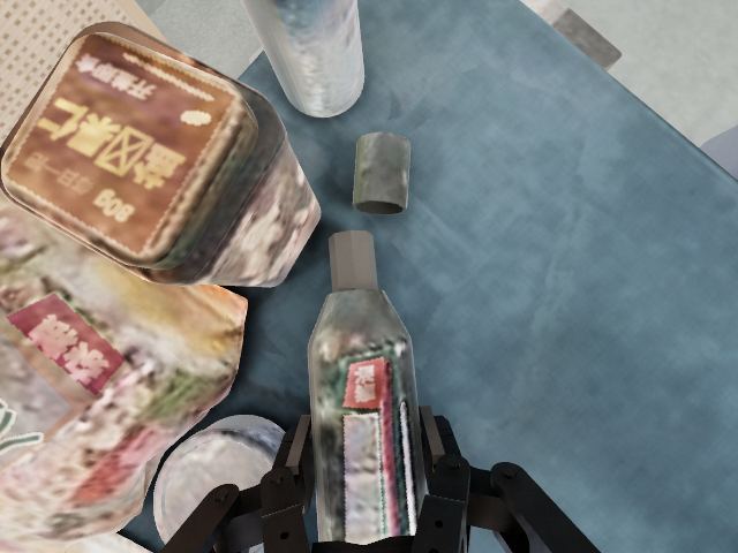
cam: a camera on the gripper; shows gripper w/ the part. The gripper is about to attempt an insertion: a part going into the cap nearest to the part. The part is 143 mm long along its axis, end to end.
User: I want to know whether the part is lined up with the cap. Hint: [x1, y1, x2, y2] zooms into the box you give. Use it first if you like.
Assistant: [240, 170, 460, 390]
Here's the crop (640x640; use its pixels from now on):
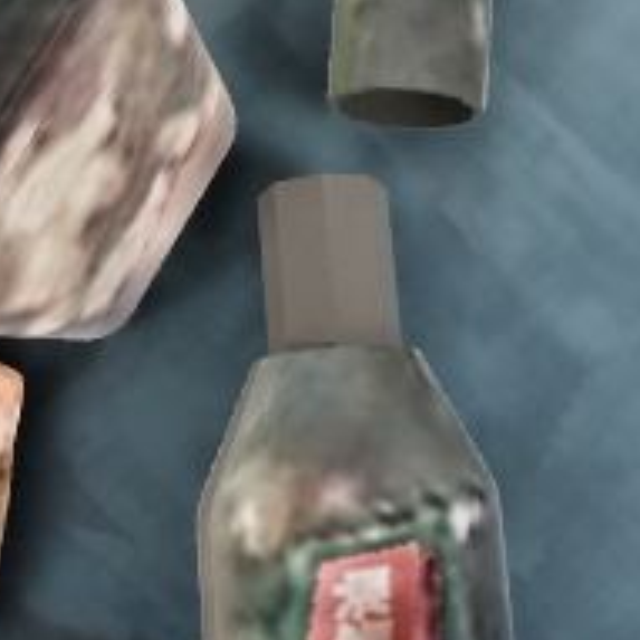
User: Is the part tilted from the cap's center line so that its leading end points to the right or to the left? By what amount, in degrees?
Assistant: 9 degrees left
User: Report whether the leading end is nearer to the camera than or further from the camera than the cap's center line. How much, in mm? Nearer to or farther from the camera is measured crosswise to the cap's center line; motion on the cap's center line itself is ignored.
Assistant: 3 mm further
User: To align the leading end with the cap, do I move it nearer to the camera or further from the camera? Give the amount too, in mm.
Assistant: 3 mm nearer
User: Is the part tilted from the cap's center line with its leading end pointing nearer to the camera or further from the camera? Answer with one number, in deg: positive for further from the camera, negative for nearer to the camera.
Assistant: +5
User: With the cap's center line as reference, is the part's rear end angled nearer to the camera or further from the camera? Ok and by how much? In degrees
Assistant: 5 degrees nearer
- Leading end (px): (322, 191)
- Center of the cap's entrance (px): (406, 110)
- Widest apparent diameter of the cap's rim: 138 px
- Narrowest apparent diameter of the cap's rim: 36 px
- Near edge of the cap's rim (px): (410, 90)
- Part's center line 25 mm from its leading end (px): (333, 334)
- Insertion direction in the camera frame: [0.07, -0.99, 0.08]
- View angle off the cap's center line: 75 degrees
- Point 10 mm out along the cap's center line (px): (402, 167)
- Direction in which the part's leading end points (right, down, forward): [-0.09, -0.98, 0.16]
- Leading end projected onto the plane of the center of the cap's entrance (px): (328, 108)
